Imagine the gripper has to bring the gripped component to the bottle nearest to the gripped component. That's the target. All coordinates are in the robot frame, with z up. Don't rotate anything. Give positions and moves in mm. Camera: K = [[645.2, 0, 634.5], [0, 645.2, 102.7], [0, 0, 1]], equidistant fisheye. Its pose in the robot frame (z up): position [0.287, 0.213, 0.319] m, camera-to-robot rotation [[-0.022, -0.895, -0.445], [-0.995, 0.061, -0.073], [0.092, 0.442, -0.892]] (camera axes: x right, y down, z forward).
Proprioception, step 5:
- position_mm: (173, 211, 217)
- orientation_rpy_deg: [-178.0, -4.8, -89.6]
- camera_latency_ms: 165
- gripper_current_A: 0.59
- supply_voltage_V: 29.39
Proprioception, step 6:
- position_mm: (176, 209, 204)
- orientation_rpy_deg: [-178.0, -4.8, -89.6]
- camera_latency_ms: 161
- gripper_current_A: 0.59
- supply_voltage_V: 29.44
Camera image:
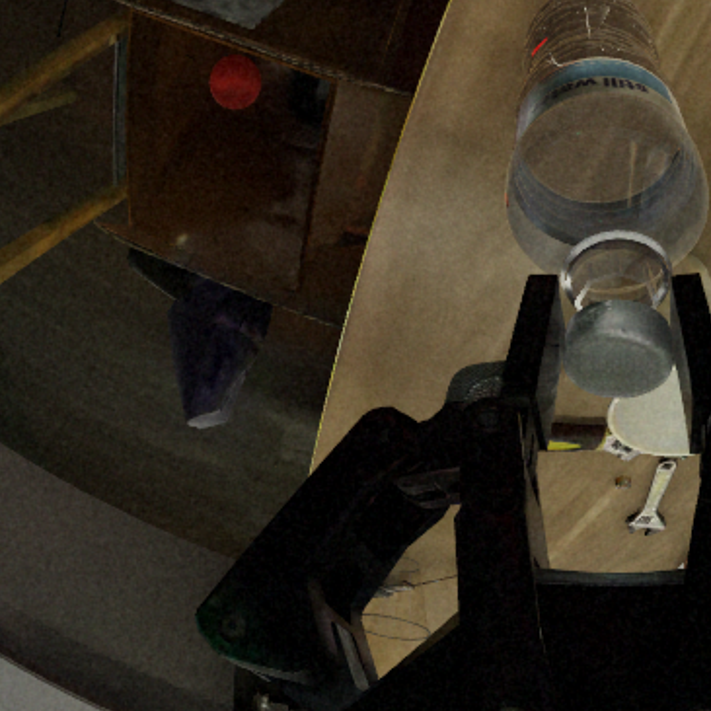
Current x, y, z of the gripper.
(176, 209, 204)
